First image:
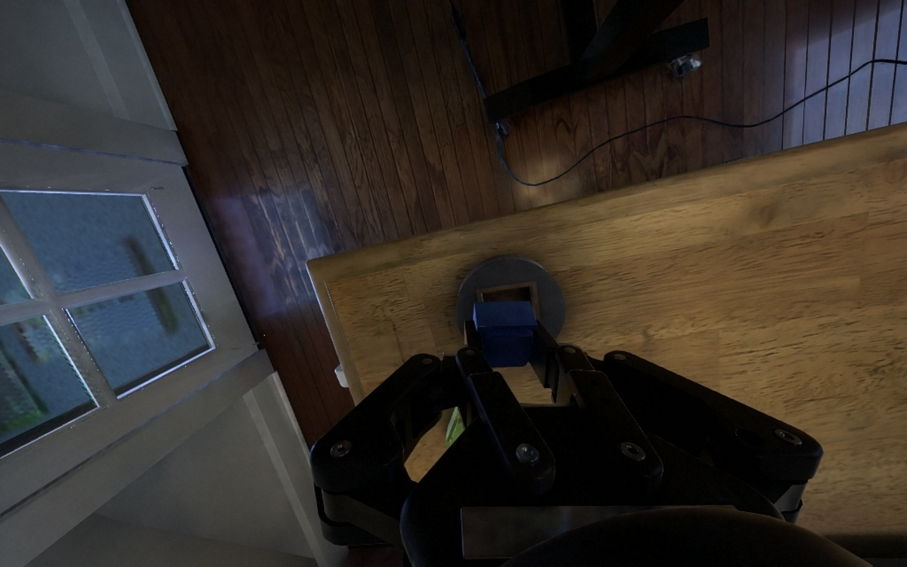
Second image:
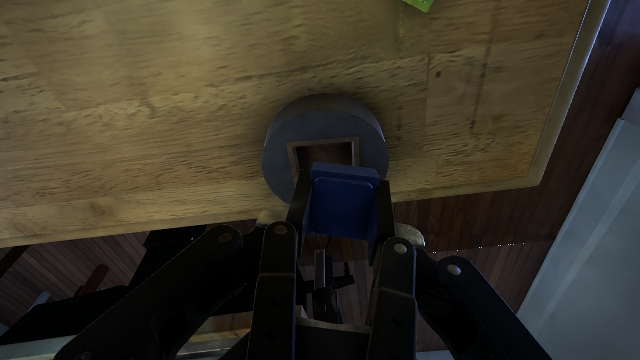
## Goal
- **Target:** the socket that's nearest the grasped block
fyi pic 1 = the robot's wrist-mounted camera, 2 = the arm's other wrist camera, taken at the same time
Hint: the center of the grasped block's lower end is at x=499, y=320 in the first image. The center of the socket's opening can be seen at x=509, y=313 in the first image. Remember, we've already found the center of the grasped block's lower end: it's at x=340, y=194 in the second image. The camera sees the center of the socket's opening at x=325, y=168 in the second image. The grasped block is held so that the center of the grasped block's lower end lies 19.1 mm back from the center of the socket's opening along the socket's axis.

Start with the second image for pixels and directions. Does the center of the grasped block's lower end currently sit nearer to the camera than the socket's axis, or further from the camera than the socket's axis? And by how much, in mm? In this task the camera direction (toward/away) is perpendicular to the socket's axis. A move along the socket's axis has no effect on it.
3.2 mm further

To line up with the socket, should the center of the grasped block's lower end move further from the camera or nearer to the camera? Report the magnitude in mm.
3.2 mm nearer

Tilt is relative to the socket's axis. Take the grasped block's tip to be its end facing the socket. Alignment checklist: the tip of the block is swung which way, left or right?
right

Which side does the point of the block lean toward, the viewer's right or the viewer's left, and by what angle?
The viewer's right, 3°

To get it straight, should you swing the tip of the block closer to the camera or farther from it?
closer

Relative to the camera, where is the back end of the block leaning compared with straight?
Toward the camera

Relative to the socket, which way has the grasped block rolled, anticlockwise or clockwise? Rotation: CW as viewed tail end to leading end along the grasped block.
clockwise

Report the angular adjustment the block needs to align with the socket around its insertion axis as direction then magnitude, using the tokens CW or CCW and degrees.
CCW 11

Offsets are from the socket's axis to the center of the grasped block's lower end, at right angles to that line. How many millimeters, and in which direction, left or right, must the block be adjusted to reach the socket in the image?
7.5 mm, left

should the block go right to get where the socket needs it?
no
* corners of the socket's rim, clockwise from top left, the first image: x=480, y=293, x=532, y=285, x=537, y=332, x=488, y=338
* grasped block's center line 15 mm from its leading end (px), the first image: x=503, y=340
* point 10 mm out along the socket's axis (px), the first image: x=510, y=318
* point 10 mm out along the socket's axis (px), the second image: x=325, y=179
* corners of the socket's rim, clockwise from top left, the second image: x=291, y=146, x=353, y=141, x=355, y=188, x=300, y=193
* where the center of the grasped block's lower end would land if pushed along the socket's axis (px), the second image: x=338, y=172
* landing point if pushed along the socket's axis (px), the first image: x=497, y=310

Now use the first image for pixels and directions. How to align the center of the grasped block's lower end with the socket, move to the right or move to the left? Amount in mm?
7.3 mm right

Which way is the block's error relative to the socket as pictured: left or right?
Left
